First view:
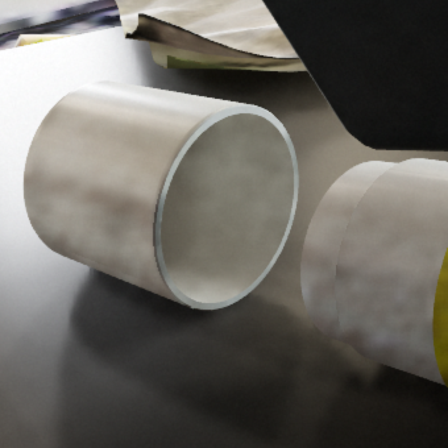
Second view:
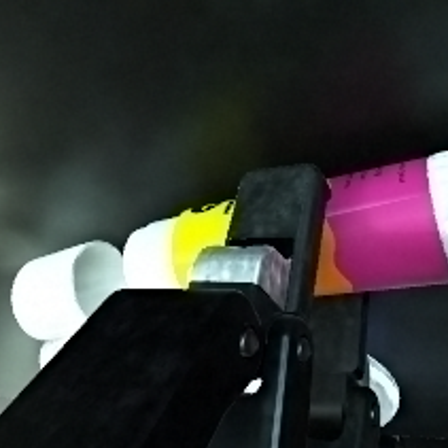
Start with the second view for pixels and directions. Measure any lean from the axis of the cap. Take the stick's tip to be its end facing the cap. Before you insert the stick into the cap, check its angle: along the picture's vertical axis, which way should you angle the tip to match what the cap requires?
Down

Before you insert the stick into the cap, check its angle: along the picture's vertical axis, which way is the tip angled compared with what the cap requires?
Up

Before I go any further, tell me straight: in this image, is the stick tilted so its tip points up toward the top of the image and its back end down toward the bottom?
Yes

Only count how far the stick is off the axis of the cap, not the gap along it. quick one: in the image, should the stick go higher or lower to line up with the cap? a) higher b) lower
b

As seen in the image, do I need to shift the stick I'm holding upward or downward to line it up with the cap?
downward
